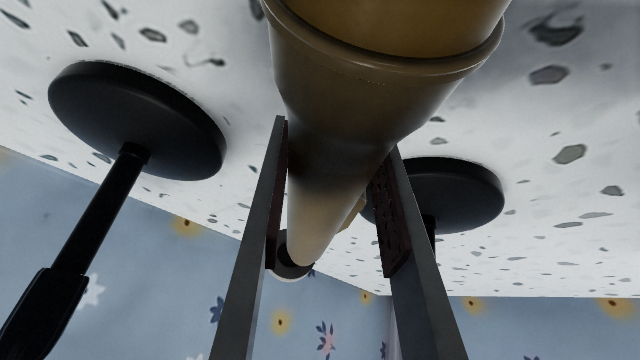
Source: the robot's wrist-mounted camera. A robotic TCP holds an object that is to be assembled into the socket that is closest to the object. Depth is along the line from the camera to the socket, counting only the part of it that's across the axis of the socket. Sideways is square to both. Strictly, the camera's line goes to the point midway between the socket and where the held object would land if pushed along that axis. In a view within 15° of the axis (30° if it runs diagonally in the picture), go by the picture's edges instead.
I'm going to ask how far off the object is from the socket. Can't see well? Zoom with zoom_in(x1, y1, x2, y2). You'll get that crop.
zoom_in(270, 180, 370, 280)
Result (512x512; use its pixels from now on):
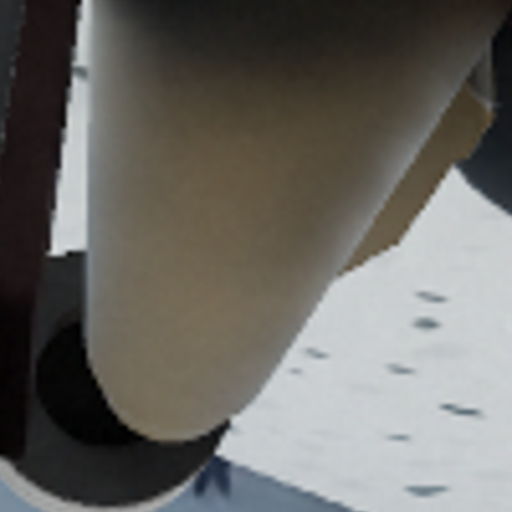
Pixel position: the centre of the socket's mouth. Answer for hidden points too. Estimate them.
(109, 371)
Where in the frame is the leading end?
(171, 371)
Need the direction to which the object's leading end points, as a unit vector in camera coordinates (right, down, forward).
[-0.14, 0.49, 0.86]
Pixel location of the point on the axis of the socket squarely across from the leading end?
(116, 353)
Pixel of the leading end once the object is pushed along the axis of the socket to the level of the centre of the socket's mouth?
(161, 389)
